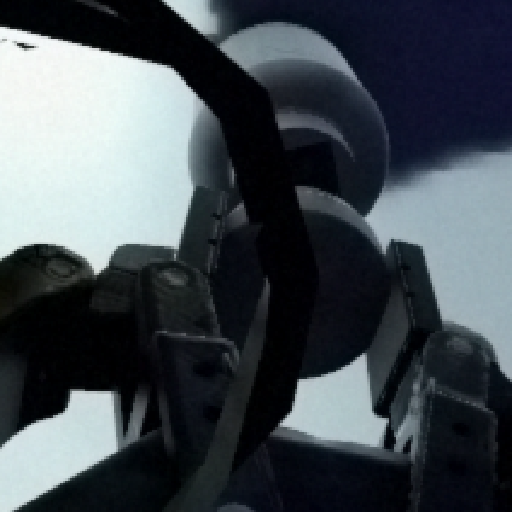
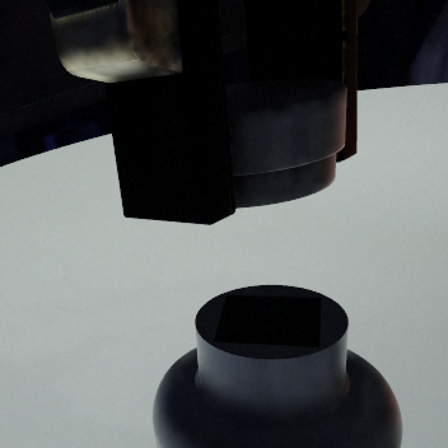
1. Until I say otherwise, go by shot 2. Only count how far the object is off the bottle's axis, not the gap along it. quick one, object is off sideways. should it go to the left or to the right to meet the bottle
to the right

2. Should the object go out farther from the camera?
No

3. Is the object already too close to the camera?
No

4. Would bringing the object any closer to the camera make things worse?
No

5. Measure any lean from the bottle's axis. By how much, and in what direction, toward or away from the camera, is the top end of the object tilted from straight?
3.4° away from the camera

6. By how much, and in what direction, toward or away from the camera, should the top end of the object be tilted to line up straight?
3.4° toward the camera

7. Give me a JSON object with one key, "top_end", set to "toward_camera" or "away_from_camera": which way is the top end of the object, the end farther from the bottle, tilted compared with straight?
{"top_end": "away_from_camera"}
